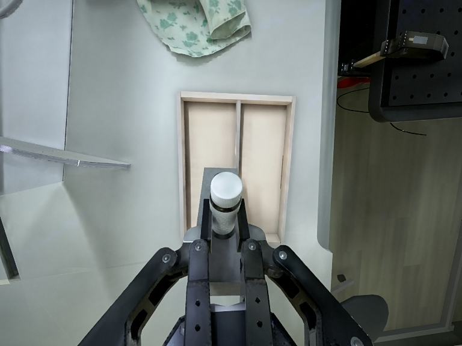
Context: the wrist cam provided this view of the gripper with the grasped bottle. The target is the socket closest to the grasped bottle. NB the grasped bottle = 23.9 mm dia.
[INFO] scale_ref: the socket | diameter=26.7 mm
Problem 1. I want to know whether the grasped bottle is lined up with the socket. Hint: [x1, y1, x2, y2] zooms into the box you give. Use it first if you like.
[150, 140, 270, 260]
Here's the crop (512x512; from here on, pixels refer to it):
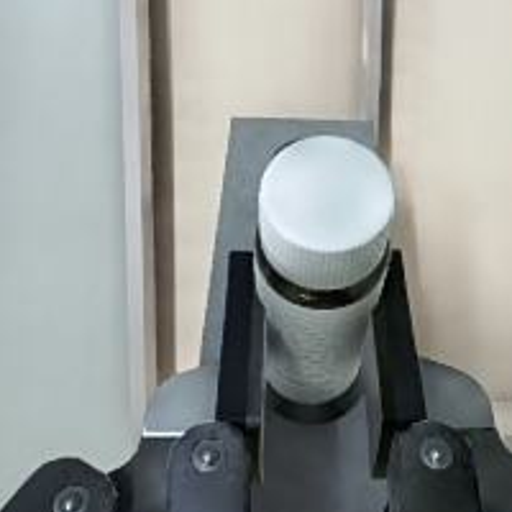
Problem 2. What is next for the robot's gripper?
Swing the grasped bottle's tail end 13 degrees away from the camera, pivoting on its leading end. Shift the grasped bottle 2 mm toward the camera. Then push it straight in.
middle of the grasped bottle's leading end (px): [310, 356]
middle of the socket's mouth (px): [312, 371]
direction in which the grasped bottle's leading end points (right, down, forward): [-0.07, 0.57, 0.82]
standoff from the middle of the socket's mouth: 4 mm
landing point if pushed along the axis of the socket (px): [310, 364]
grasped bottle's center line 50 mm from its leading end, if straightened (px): [319, 216]
